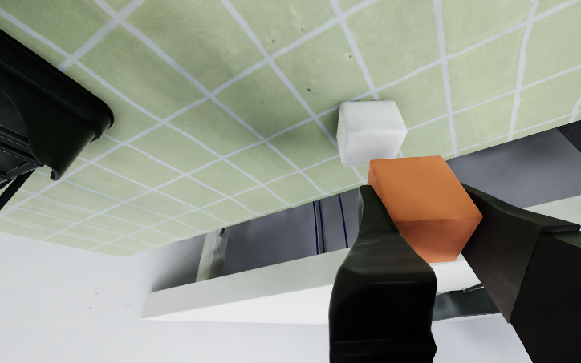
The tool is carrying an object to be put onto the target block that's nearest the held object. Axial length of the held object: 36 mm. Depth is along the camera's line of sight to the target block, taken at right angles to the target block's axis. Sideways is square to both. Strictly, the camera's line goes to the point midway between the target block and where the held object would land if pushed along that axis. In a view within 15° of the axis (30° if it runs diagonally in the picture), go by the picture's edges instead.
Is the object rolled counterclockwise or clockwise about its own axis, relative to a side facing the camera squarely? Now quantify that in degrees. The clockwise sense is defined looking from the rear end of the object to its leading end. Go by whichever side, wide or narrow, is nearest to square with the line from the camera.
clockwise, 24°

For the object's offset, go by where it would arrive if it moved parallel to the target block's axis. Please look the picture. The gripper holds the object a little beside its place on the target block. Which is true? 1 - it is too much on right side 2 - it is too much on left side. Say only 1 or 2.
1

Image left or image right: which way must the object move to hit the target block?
Image left

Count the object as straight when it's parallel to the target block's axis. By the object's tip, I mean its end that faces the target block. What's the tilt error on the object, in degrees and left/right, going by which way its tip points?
2° left

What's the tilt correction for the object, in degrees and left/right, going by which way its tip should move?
2° right

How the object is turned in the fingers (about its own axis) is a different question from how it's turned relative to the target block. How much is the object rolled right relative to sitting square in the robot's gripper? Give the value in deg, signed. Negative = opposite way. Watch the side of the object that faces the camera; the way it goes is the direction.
-2

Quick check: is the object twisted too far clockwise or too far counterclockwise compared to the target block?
counterclockwise

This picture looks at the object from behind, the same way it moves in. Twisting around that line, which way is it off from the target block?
Counterclockwise.

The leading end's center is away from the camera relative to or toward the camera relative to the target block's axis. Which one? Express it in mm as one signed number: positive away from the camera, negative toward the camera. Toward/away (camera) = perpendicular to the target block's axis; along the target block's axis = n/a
+5.0

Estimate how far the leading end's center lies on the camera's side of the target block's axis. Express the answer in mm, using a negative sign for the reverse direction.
-5.0

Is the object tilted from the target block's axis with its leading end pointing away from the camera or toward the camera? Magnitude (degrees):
away, 12°

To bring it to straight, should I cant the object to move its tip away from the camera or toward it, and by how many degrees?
Tip toward the camera, 12°
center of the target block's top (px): [373, 151]
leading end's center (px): [399, 181]
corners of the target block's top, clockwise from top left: [348, 134], [408, 132], [393, 165], [342, 168]
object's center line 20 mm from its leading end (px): [413, 212]
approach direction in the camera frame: [-0.07, -0.77, 0.64]
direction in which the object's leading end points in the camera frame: [-0.03, -0.62, 0.79]
